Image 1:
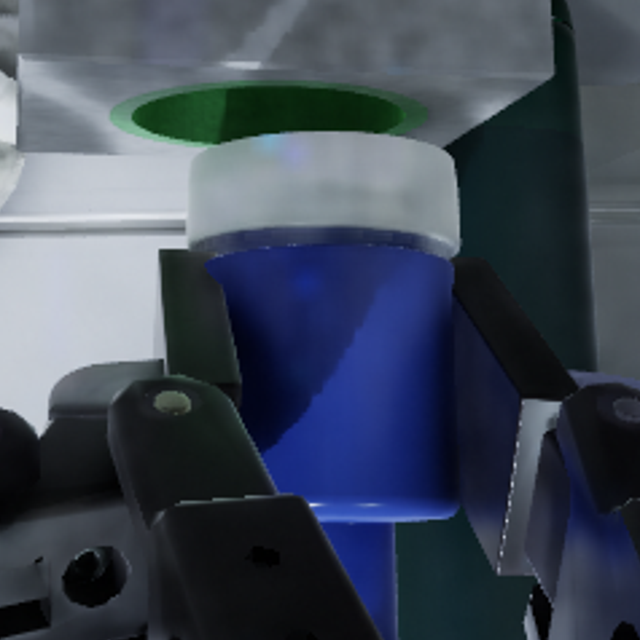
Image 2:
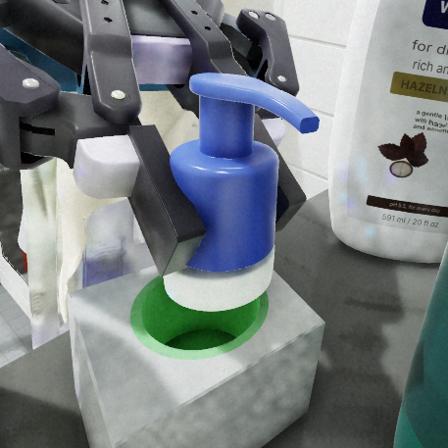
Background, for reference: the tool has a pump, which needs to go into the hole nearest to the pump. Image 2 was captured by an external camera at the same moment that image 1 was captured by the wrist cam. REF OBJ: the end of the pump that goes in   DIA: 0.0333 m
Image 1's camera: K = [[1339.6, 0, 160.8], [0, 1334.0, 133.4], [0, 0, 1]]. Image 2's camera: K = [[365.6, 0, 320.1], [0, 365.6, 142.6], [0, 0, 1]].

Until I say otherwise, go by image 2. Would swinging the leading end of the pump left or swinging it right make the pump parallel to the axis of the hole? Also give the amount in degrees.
left, 2°

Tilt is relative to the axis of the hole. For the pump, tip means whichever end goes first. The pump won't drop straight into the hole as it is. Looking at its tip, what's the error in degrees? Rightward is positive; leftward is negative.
+2°

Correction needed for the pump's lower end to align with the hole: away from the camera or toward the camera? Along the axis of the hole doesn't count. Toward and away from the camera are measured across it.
toward

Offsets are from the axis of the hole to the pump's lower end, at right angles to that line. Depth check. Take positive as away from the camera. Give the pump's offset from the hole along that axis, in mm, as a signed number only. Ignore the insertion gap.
+4.8

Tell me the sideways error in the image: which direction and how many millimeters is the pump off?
Right, 4.5 mm

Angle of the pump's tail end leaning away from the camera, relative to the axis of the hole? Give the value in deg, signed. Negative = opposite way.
+3

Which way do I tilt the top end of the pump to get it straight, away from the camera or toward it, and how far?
Toward the camera, 3 degrees
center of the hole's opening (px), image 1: [267, 119]
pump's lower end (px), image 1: [320, 167]
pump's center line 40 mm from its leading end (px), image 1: [327, 497]
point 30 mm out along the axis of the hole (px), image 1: [269, 357]
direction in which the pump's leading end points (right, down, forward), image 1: [0.01, -0.96, 0.28]
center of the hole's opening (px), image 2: [203, 302]
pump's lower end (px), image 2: [220, 274]
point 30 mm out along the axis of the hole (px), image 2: [208, 218]
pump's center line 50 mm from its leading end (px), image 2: [223, 123]
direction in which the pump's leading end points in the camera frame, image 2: [-0.10, 0.95, 0.29]
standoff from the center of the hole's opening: 6.5 mm
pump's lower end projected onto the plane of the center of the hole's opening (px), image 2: [218, 290]
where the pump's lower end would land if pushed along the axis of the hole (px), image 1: [319, 117]
